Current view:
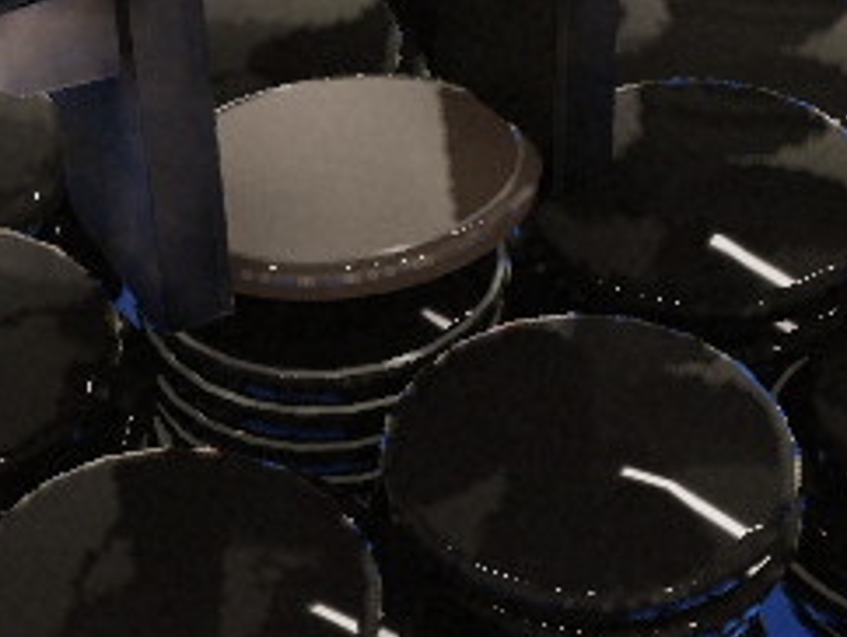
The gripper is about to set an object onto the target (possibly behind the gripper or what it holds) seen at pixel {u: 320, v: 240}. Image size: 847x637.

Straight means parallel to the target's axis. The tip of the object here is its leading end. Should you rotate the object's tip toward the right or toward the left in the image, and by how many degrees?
Toward the left, 4°

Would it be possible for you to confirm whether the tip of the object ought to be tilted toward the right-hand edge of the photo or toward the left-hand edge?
It ought to be tilted toward the left-hand edge.

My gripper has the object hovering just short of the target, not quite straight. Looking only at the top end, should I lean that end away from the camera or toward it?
Toward the camera.

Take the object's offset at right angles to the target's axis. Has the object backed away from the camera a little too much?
No

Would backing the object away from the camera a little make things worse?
No

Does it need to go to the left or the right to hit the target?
left
